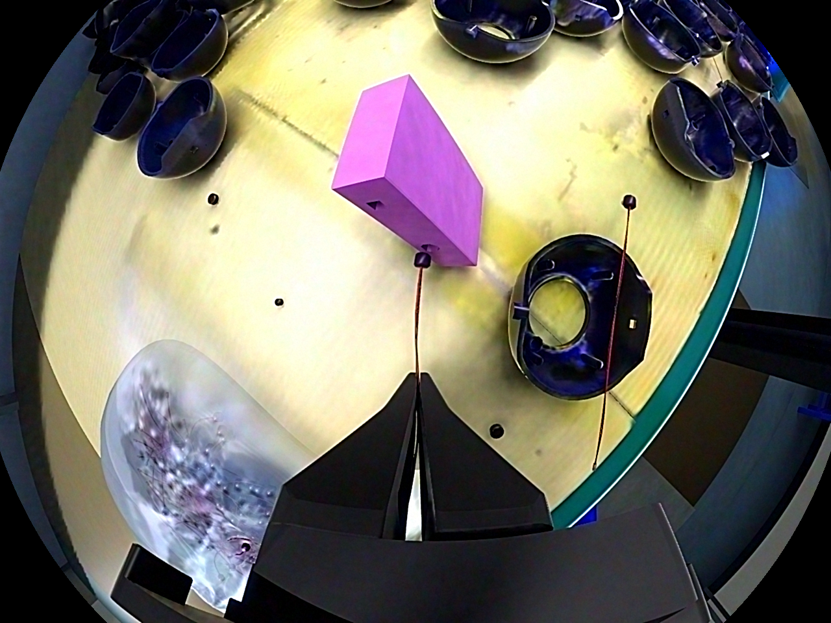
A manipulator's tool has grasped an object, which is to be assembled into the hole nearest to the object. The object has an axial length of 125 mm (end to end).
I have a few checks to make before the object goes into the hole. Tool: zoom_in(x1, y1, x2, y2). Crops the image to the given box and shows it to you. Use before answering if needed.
zoom_in(360, 230, 460, 330)
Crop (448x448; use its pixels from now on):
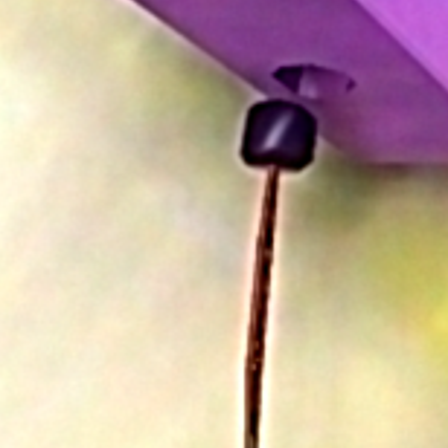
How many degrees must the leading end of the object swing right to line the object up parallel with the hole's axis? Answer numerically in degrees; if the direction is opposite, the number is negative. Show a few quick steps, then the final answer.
Leading end at (279, 108)
20 mm back along its center line: (260, 342)
If it were straight, that would be at (246, 341)
The difference has a component of 14.5 px right
At about 12.39 px/mm, that's 14.5 / 12.39 = 1.2 mm
Its tail end leans asin(1.2 / 20) = 3° that way, so its leading end points left
Answer: 3
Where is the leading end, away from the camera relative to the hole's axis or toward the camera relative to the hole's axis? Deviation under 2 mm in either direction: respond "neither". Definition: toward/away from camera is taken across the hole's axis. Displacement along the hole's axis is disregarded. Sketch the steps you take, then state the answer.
Leading end at (279, 108), hole at (316, 81)
Gap along the axis ≈ 1.7 mm
Pushed straight in, it lands at (282, 90)
Its miss has a component of 13.2 px away from the camera
Scale that way ≈ 3.89 px/mm
Offset = 13.2 / 3.89 = 3.4 mm
Answer: Away
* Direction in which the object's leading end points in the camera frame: [0.08, -0.99, 0.13]
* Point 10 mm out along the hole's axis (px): (300, 198)
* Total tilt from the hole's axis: 3 degrees
